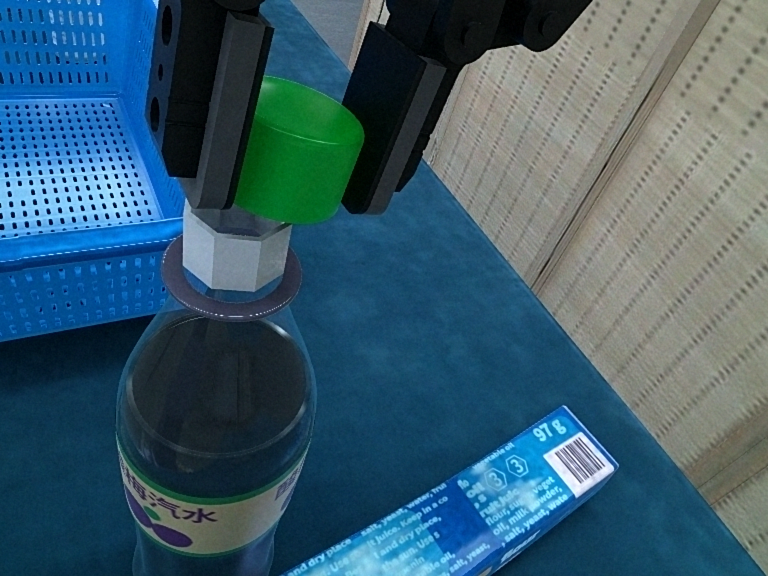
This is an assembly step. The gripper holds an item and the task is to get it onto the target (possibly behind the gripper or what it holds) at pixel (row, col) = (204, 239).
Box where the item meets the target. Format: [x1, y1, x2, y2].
[100, 60, 380, 340]
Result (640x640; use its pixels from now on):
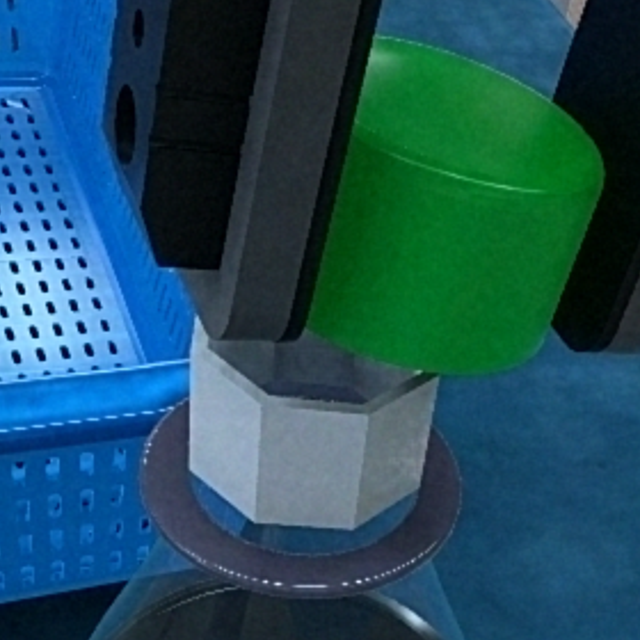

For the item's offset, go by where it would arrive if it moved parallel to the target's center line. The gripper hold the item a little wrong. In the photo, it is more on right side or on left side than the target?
Right side

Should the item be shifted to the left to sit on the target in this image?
Yes

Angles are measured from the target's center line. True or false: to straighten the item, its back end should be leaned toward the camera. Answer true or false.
true

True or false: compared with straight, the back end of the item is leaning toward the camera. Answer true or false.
false

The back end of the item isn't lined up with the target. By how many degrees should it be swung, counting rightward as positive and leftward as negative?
-8°

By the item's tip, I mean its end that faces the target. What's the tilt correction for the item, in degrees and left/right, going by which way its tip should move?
8° right

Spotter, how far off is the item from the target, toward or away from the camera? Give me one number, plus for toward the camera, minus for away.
-2.3 mm

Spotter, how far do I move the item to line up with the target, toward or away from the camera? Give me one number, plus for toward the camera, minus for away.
+2.3 mm

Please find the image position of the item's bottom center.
[398, 283]

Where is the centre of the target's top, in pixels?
[319, 330]

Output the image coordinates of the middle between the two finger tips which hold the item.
[428, 241]

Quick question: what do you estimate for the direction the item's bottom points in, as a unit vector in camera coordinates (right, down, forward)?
[-0.36, 0.75, 0.55]

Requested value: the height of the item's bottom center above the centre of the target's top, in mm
5.6

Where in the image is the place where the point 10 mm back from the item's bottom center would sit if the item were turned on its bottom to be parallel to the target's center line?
[411, 197]

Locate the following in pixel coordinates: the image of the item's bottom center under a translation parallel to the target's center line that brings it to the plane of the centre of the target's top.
[392, 327]
